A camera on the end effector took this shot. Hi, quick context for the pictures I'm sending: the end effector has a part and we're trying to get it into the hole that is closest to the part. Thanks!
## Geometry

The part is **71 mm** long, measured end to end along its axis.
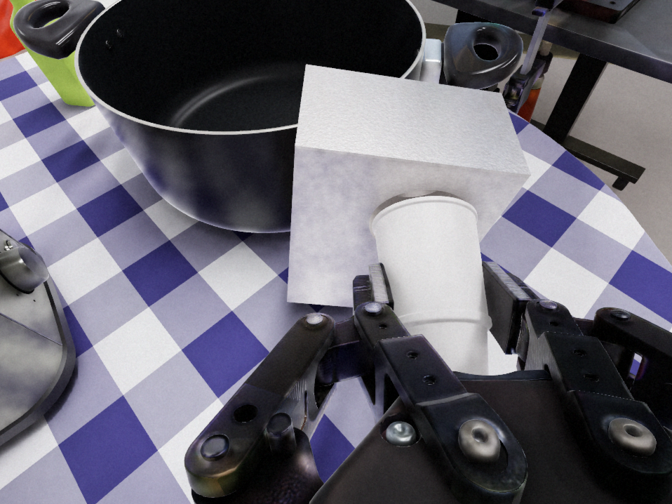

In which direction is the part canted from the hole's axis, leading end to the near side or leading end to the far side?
Near side
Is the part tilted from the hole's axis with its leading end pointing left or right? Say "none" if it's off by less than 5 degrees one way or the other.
none
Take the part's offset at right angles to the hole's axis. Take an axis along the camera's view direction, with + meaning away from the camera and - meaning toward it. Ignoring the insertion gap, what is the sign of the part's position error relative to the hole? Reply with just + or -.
-
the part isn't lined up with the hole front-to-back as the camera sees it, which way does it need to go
back, away from the camera
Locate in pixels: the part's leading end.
[423, 222]
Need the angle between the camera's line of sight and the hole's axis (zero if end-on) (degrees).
52 degrees
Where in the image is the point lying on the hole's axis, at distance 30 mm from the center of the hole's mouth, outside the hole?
[426, 279]
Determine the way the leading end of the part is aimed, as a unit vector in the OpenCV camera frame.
[-0.02, -0.91, 0.42]
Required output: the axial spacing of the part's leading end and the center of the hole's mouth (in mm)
5.2 mm
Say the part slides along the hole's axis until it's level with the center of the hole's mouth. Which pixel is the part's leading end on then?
[422, 213]
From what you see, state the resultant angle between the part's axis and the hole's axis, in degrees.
10 degrees
